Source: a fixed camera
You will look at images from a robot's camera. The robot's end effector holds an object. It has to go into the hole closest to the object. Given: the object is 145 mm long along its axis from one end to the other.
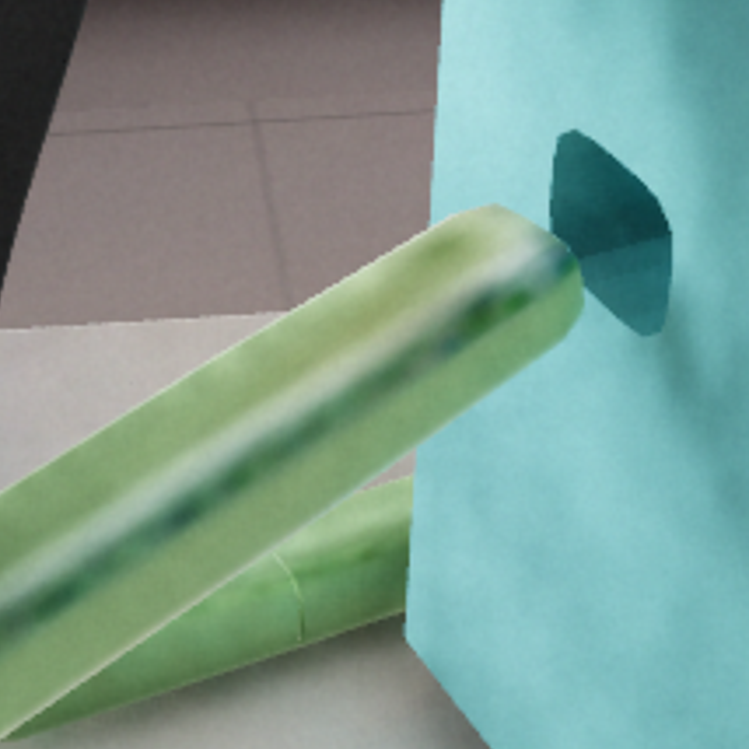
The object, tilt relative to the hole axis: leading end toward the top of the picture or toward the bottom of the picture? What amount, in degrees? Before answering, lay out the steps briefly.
Leading end at (542, 254)
30 mm back along its center line: (262, 438)
If it were straight, that would be at (217, 339)
The difference has a component of 106.9 px toward the bottom of the picture
At about 12.79 px/mm, that's 106.9 / 12.79 = 8.4 mm
Its tail end leans asin(8.4 / 30) = 16° that way, so its leading end points toward the top of the picture
Final answer: 16° up
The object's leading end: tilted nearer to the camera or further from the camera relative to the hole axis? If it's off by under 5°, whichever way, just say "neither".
neither
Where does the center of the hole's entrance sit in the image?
(608, 232)
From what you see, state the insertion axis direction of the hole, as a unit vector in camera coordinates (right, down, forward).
[0.85, -0.20, 0.49]
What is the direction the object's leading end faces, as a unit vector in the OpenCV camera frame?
[0.73, -0.45, 0.52]
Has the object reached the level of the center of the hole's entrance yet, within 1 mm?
No
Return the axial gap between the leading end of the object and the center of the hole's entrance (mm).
7.7
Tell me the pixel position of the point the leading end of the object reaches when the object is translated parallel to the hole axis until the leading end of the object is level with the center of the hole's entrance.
(618, 234)
